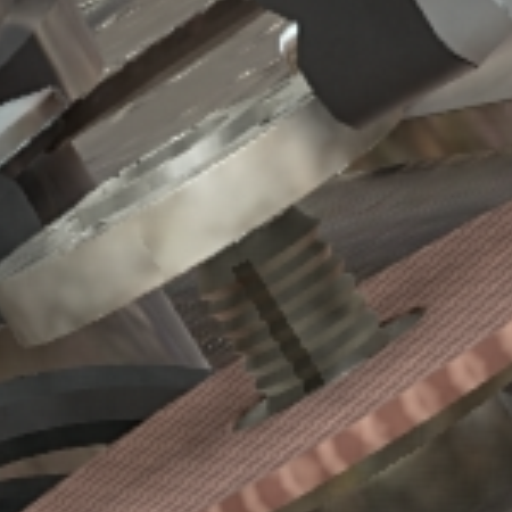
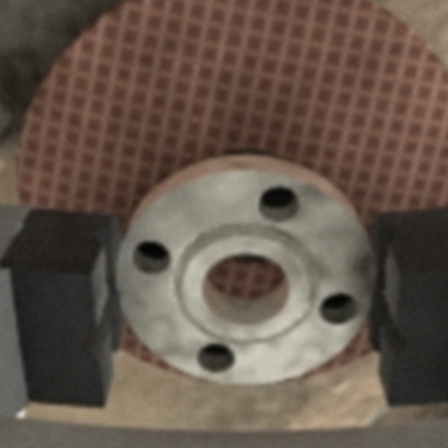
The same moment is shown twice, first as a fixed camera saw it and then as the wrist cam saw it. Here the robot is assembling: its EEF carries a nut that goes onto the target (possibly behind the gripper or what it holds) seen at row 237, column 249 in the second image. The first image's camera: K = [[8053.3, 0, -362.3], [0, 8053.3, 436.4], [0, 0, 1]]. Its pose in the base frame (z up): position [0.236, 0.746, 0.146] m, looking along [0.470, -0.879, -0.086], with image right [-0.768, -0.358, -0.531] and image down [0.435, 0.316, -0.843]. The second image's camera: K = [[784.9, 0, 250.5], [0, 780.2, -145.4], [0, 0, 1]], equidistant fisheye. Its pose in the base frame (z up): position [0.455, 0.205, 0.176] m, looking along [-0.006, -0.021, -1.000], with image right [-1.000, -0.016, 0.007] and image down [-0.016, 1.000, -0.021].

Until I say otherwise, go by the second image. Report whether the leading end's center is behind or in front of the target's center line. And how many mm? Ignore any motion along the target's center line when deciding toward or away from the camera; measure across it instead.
Behind, 3.3 mm
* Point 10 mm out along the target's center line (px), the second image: x=249, y=276
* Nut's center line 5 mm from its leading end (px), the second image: x=245, y=285
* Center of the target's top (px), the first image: x=243, y=233
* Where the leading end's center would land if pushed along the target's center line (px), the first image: x=224, y=249
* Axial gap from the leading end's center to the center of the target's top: 1.6 mm
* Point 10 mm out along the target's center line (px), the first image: x=165, y=107
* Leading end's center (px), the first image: x=212, y=229
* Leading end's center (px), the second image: x=245, y=266
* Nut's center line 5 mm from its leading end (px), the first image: x=173, y=166
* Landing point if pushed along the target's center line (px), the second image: x=245, y=260

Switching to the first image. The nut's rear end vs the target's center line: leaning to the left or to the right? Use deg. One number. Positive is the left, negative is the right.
0
